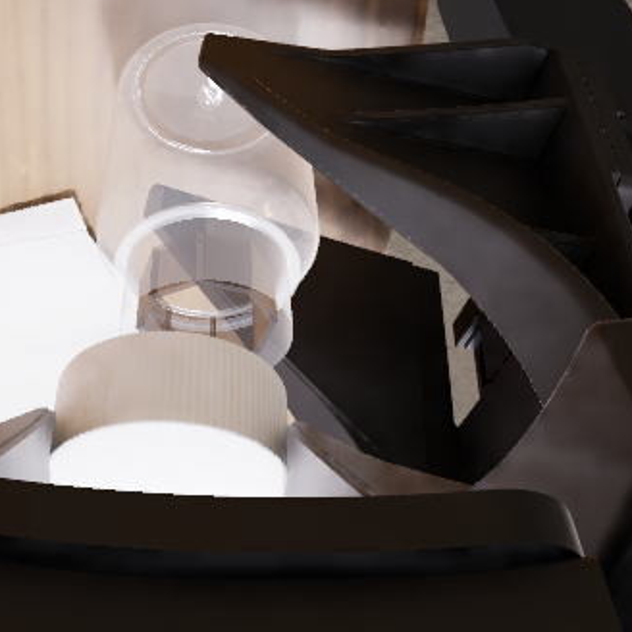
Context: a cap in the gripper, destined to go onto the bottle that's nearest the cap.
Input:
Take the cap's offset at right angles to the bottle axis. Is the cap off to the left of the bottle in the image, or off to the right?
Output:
It's off to the left.
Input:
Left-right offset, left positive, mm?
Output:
5.4 mm
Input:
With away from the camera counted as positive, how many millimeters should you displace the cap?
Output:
9.1 mm
